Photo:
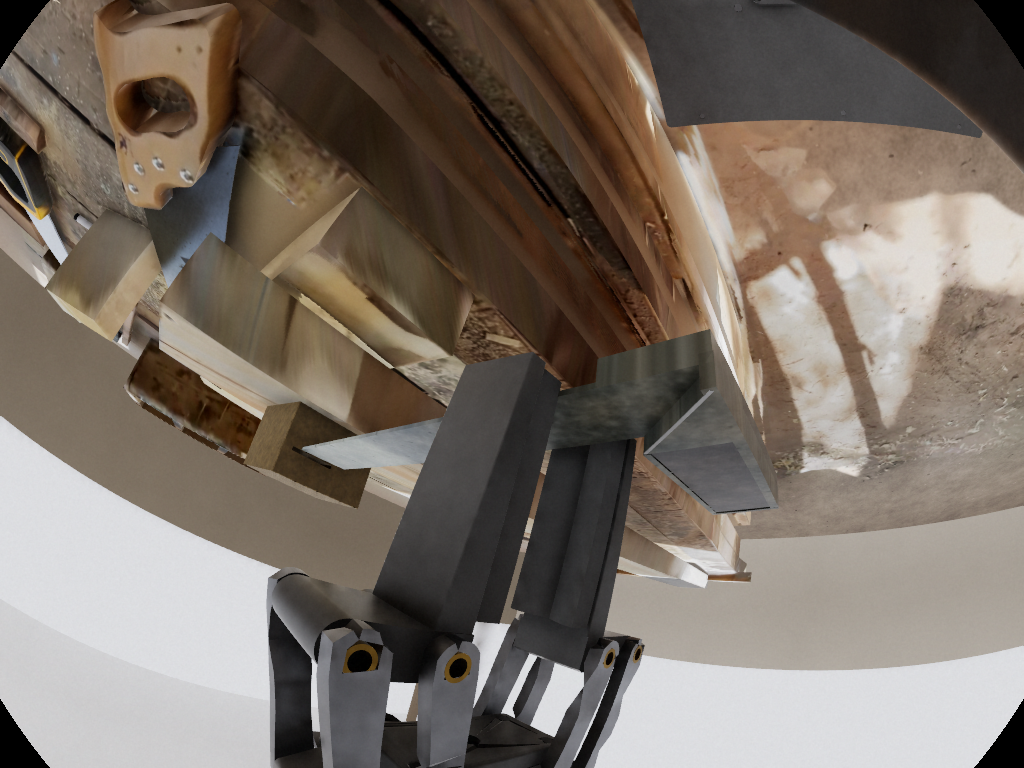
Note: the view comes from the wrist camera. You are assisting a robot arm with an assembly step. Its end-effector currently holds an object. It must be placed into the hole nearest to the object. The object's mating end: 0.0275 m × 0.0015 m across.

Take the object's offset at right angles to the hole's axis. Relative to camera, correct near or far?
Far

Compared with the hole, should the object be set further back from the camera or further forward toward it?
Further back

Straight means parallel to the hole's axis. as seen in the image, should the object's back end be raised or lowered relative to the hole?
it should be lowered.

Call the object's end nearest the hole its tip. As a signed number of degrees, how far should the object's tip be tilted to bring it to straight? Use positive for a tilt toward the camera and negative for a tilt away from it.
+6°
